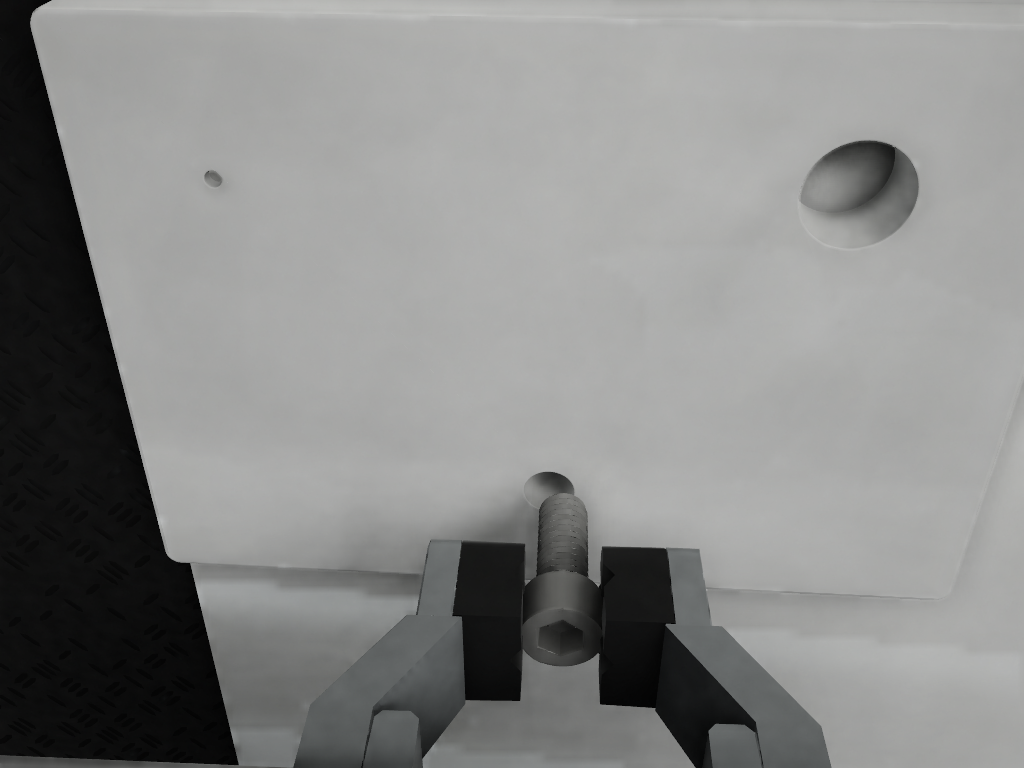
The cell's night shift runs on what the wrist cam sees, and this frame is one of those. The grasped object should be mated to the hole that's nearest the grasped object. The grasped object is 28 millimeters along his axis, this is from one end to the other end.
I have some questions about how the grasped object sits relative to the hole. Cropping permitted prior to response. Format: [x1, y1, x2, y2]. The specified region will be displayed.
[410, 360, 730, 680]
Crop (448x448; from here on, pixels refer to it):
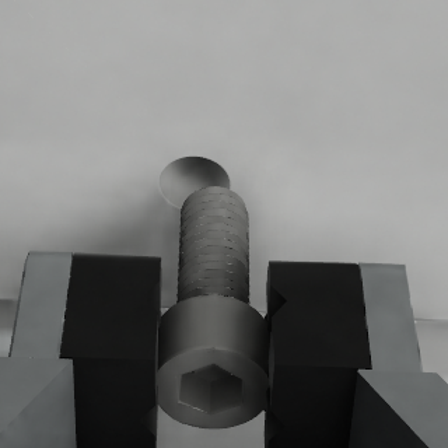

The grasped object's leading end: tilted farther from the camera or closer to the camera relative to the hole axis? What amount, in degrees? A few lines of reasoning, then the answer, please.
Leading end at (214, 212)
20 mm back along its center line: (212, 333)
If it were straight, that would be at (209, 330)
The difference has a component of 2.8 px farther from the camera
At about 6.45 px/mm, that's 2.8 / 6.45 = 0.4 mm
Its tail end leans asin(0.4 / 20) = 1° that way, so its leading end points closer to the camera
=> Closer, 1°

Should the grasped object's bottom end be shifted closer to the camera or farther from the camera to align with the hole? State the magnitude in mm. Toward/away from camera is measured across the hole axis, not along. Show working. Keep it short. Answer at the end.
Leading end at (214, 212), hole at (194, 184)
Gap along the axis ≈ 8.8 mm
Pushed straight in, it lands at (216, 167)
Its miss has a component of 19.1 px closer to the camera
Scale that way ≈ 6.04 px/mm
Offset = 19.1 / 6.04 = 3.2 mm
=> Farther, 3.2 mm

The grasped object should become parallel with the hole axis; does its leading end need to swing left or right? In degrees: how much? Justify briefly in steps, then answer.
Leading end at (214, 212)
20 mm back along its center line: (212, 333)
If it were straight, that would be at (209, 330)
The difference has a component of 3.1 px right
At about 9.02 px/mm, that's 3.1 / 9.02 = 0.3 mm
Its tail end leans asin(0.3 / 20) = 1° that way, so its leading end points left
=> Right, 1°
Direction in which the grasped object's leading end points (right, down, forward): [0.05, -0.57, 0.82]
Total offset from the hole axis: 4.2 mm
